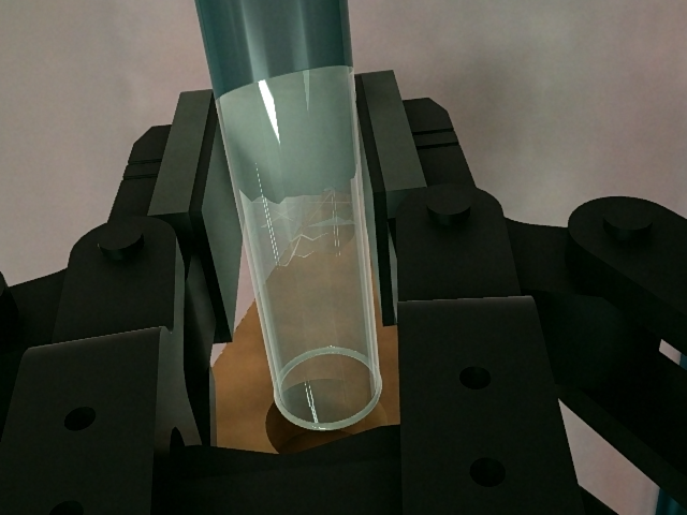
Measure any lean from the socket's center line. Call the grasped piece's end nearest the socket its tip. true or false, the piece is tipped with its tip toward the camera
false
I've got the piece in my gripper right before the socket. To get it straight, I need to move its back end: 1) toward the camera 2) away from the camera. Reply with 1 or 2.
2
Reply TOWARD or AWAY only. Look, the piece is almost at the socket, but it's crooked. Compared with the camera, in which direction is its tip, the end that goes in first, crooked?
AWAY
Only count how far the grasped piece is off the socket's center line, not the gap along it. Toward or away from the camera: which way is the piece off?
Away from the camera
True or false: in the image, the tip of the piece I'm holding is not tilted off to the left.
True
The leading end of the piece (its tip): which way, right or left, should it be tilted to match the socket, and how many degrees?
Left, 6°
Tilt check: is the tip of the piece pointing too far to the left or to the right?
right
